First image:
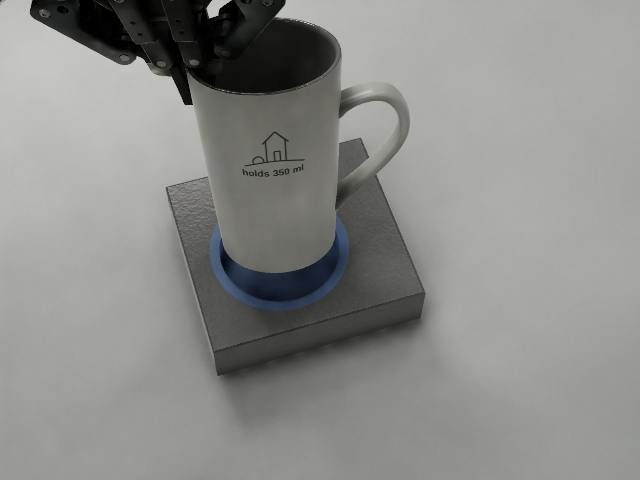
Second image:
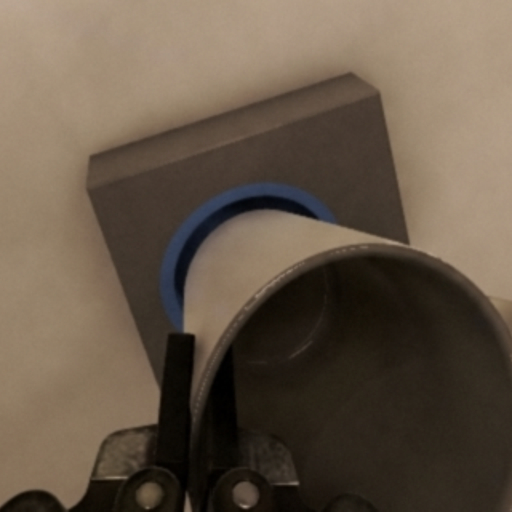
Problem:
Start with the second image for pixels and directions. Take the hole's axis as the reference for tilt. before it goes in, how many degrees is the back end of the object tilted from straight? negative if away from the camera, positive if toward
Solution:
+19.7°
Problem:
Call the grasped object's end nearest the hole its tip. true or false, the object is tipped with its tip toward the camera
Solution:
false
